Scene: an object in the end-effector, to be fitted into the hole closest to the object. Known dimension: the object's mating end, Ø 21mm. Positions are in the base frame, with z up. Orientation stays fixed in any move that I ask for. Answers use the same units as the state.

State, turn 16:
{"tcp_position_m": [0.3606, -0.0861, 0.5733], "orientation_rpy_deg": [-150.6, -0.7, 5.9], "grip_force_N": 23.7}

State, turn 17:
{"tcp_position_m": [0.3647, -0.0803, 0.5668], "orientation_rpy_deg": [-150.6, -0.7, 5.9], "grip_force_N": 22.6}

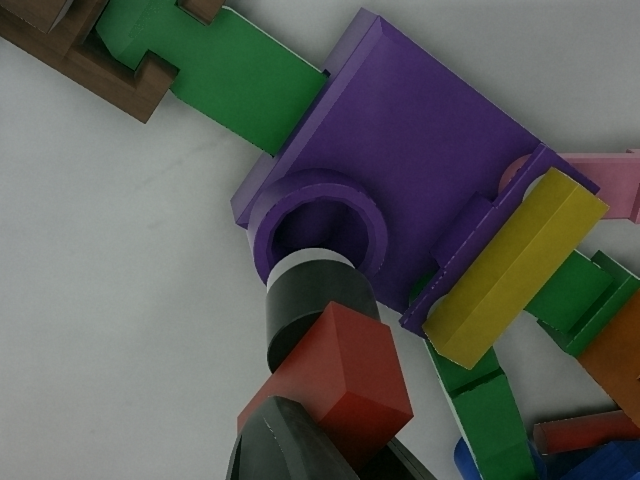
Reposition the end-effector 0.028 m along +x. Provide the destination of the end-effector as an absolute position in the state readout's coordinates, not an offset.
[0.3927, -0.0803, 0.5668]
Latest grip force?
22.6 N
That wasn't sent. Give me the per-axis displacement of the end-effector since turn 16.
[0.0041, 0.0058, -0.0065]
